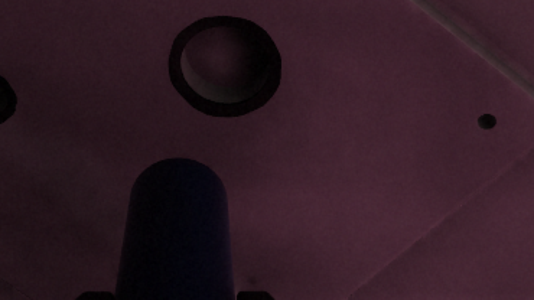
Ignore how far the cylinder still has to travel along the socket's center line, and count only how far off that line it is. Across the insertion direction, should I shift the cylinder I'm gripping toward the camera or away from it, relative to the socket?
I should shift it toward the camera.

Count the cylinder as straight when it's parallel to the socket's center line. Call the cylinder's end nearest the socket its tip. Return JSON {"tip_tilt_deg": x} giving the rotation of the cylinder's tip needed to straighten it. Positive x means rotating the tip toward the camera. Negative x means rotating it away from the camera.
{"tip_tilt_deg": 9}

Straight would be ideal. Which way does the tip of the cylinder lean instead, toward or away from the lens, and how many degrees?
Away from the lens, 9°

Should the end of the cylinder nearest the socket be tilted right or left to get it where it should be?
right

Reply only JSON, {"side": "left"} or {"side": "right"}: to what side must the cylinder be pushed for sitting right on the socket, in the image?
{"side": "right"}

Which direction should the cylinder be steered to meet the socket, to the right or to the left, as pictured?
It should be steered to the right.
